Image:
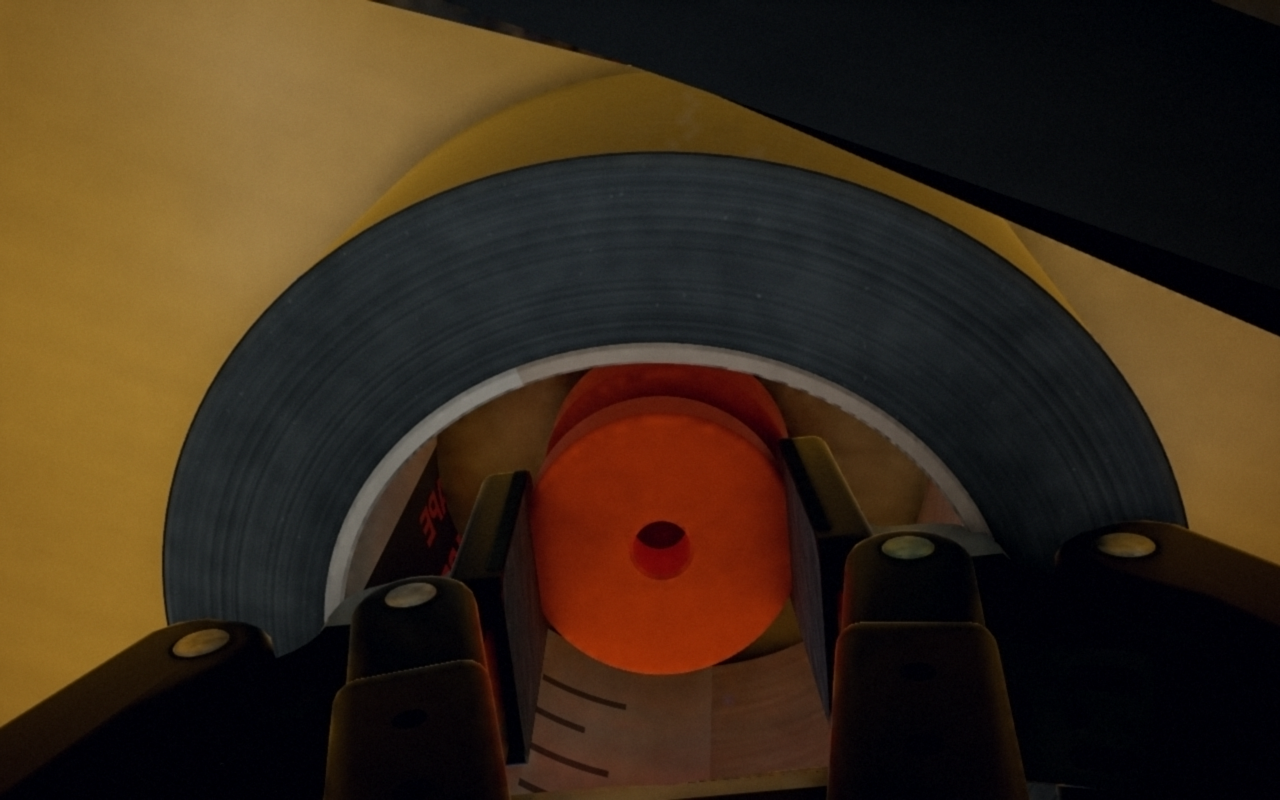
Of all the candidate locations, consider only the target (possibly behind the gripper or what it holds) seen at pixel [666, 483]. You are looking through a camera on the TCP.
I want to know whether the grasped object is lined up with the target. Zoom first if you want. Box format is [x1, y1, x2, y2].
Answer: [370, 270, 860, 760]
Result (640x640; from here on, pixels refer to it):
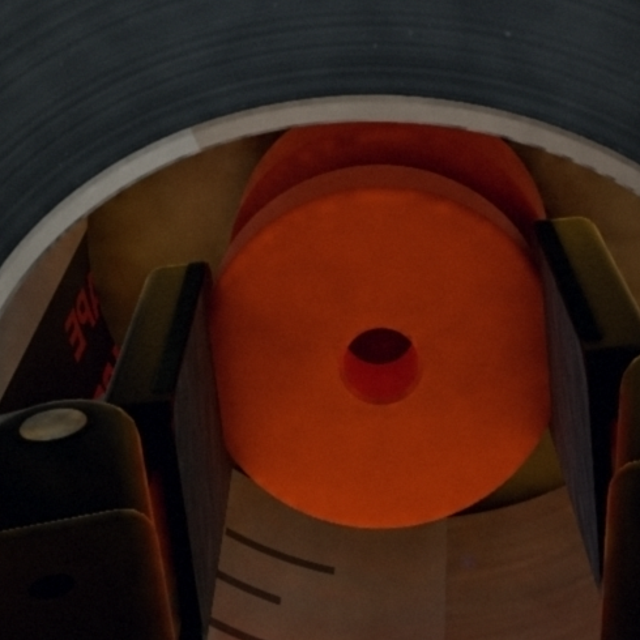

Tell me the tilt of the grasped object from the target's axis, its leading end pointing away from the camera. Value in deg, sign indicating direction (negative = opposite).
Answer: 10.6

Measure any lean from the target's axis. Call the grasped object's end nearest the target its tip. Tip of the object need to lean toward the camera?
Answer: Yes

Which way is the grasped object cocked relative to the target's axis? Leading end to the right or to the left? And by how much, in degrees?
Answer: 3.4° left

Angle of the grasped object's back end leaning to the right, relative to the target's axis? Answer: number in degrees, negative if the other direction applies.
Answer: 3.4

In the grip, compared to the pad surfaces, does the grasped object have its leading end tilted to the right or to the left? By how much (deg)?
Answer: 0.0°

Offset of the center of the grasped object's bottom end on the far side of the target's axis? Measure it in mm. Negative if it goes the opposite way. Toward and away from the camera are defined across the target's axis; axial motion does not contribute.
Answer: 0

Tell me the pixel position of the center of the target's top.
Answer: (387, 278)

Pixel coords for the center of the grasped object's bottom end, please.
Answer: (378, 329)

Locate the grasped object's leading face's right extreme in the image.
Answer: (549, 344)

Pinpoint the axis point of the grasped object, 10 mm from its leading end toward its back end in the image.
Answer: (381, 365)

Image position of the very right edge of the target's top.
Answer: (551, 296)

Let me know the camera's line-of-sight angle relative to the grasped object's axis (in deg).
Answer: 20.5

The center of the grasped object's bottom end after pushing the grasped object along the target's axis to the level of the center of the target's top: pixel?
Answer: (384, 281)

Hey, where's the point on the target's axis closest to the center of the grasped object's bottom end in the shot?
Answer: (382, 327)
